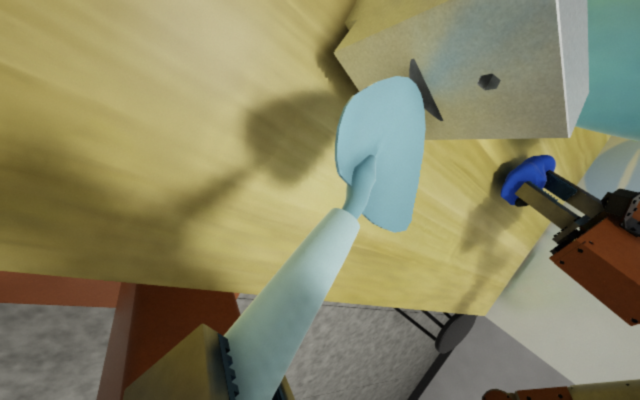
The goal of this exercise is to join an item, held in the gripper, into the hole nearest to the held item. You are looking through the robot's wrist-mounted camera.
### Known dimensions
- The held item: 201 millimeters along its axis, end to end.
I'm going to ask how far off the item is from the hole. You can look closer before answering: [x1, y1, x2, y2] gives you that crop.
[250, 0, 590, 340]
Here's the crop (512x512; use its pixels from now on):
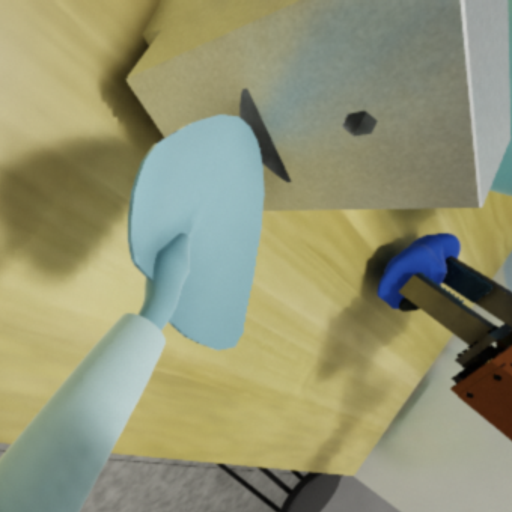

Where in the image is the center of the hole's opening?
(259, 141)

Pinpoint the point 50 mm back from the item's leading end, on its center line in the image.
(206, 215)

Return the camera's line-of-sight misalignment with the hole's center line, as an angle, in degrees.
48.6°

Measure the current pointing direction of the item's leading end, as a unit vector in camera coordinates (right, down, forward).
[0.54, -0.69, 0.48]

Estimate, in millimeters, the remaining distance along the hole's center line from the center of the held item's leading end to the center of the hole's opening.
2.0 mm

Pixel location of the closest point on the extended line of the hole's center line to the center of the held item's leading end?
(257, 144)

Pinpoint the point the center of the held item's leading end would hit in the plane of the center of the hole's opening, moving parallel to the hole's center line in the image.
(258, 140)

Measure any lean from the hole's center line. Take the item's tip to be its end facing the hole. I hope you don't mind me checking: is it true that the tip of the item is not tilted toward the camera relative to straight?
Yes

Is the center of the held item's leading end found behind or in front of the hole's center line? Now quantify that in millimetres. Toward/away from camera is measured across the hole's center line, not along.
In front, 0.2 mm
